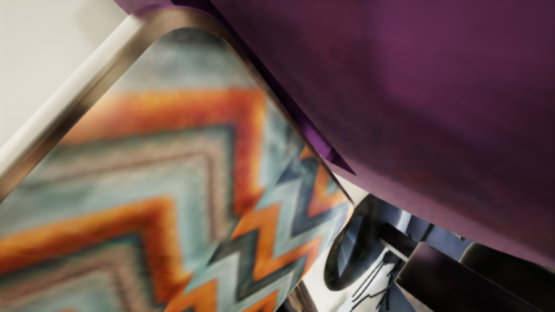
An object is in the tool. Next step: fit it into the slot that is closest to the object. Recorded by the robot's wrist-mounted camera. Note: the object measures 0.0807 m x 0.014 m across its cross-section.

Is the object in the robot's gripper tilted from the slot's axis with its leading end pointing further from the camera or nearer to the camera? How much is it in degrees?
further, 1°
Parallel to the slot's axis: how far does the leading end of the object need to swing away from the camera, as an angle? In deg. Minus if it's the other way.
-1
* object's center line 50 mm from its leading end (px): [165, 300]
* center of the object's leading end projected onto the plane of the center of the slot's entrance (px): [313, 124]
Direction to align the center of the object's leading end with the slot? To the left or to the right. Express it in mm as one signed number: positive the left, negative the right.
7.3
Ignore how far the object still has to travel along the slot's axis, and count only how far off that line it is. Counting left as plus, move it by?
7.3 mm
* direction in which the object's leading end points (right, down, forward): [0.65, -0.76, 0.07]
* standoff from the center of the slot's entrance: 5.3 mm
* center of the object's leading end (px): [301, 141]
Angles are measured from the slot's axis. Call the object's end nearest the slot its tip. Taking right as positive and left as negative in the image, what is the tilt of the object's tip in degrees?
6°
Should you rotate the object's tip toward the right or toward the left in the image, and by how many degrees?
Toward the left, 6°
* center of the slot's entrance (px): [288, 110]
